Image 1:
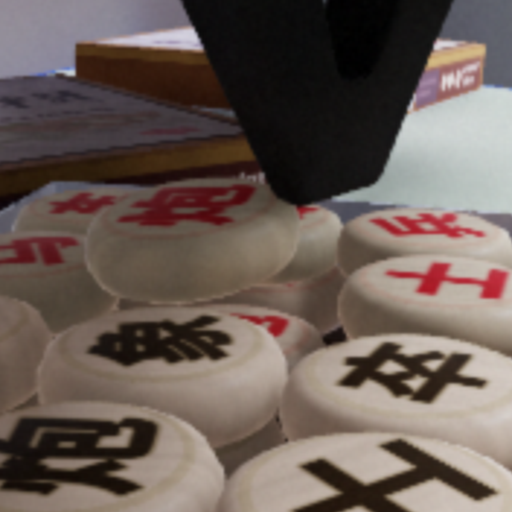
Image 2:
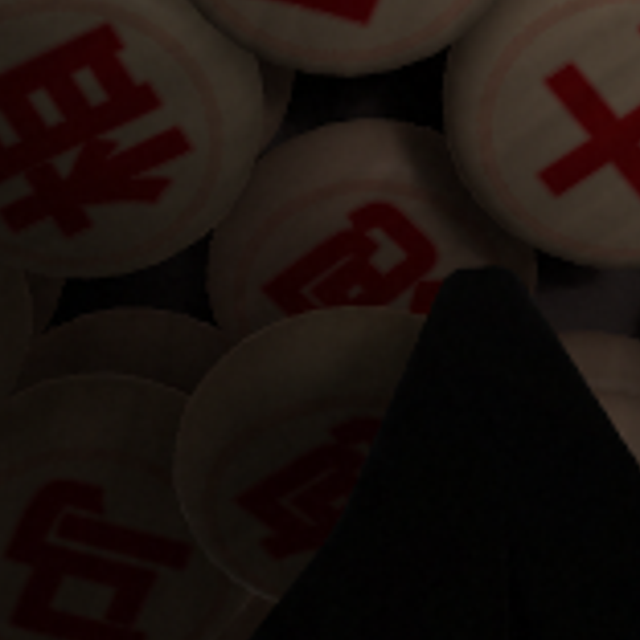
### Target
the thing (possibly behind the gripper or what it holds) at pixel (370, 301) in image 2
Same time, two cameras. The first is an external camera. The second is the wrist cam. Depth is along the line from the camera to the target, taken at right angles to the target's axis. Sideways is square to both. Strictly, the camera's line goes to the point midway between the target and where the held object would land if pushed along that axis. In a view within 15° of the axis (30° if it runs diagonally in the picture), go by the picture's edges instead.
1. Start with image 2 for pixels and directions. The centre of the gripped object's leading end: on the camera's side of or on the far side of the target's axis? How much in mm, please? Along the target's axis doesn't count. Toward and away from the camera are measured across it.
4.2 mm to the far side
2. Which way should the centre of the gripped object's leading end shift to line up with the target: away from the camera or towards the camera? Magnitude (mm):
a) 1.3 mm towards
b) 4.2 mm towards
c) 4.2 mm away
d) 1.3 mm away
b
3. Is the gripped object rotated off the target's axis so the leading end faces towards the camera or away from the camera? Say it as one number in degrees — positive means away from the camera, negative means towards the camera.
-8
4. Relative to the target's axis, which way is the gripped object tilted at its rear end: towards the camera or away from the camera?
Away
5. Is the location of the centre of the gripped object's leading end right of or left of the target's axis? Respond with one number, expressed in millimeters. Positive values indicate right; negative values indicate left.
-0.2
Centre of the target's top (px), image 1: [225, 331]
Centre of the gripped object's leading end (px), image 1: [196, 268]
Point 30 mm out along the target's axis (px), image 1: [230, 92]
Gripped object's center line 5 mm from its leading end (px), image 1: [191, 229]
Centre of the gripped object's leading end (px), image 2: [361, 420]
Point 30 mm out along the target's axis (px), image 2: [355, 594]
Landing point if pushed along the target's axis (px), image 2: [365, 346]
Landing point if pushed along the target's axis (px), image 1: [196, 336]
